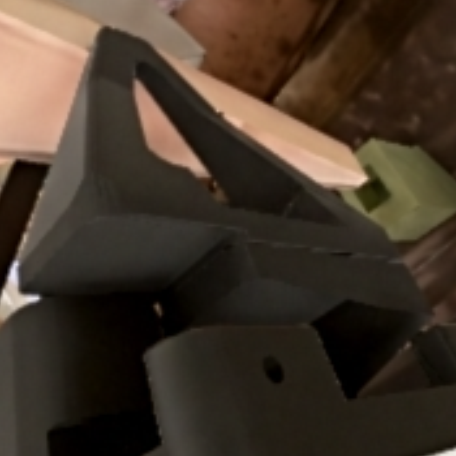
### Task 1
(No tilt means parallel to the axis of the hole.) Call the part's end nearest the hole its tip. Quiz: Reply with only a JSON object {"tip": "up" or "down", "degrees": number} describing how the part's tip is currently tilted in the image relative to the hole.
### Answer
{"tip": "down", "degrees": 4}
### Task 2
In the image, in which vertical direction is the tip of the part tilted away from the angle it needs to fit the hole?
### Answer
Down
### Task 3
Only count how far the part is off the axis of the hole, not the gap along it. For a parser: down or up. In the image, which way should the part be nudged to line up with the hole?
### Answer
down
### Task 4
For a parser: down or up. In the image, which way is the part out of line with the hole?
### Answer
up
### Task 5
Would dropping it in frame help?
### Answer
Yes
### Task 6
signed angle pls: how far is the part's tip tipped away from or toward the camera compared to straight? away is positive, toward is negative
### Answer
-3°
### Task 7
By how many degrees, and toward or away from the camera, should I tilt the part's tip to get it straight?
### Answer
3 degrees, away from the camera.
